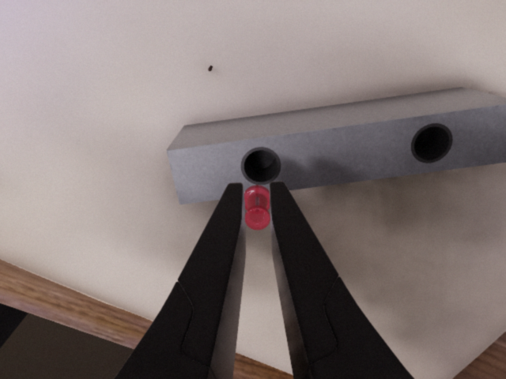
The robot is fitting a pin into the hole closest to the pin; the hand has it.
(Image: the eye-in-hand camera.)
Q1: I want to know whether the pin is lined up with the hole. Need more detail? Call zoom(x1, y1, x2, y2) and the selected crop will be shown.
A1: zoom(180, 130, 300, 250)
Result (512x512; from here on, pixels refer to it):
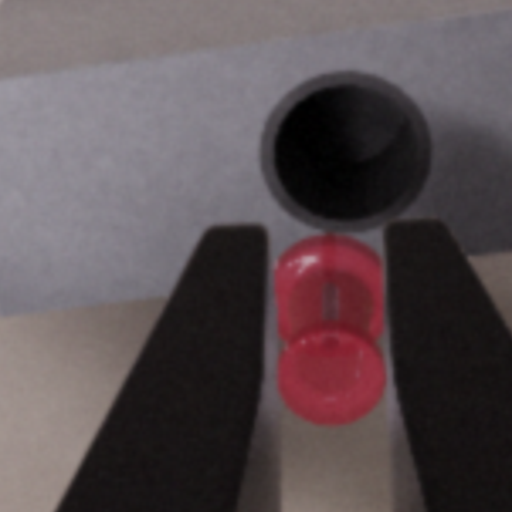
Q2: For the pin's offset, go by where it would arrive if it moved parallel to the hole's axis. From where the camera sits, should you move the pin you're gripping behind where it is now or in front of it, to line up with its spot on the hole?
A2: In front
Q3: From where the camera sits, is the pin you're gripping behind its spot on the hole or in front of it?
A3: Behind
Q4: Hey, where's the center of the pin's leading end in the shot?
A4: (328,227)
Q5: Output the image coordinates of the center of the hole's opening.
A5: (345,154)
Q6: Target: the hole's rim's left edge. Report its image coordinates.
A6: (273,158)
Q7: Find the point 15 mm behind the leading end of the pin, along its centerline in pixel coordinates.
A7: (330,313)
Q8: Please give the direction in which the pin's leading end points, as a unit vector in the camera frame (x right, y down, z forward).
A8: [0.00, -0.40, 0.92]
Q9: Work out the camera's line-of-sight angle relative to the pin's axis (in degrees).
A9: 23
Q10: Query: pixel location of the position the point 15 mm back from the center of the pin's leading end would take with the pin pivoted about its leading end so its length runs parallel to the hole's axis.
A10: (331,310)
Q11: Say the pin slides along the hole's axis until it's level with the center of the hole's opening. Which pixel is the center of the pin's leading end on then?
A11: (325,163)
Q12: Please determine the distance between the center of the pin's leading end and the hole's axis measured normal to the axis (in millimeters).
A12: 1.9
